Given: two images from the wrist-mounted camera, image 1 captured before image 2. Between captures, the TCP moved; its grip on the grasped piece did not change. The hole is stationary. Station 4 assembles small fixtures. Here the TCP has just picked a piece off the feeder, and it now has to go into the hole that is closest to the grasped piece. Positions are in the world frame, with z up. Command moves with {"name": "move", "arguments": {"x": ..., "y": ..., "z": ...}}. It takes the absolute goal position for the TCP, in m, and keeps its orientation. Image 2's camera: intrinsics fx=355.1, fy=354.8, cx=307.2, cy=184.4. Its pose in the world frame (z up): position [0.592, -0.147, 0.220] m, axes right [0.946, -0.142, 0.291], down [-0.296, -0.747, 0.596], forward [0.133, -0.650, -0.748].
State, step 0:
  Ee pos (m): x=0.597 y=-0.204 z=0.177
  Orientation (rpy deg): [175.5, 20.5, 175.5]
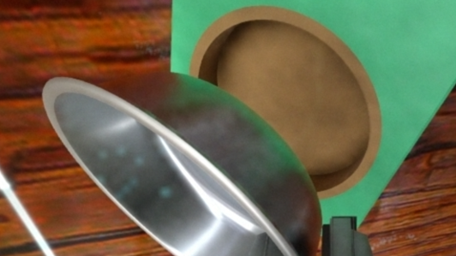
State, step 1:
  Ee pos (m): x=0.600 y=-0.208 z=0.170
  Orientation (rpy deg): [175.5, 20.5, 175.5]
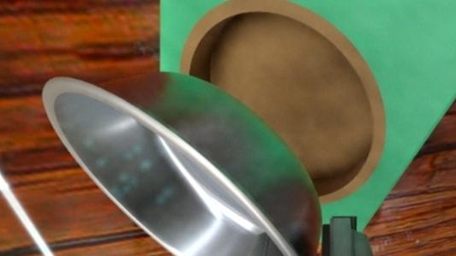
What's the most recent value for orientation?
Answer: [175.5, 20.5, 175.5]
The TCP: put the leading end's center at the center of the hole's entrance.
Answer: {"name": "move", "arguments": {"x": 0.616, "y": -0.213, "z": 0.144}}
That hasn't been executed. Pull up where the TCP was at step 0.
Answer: x=0.597 y=-0.204 z=0.177
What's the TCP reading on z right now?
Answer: 0.170
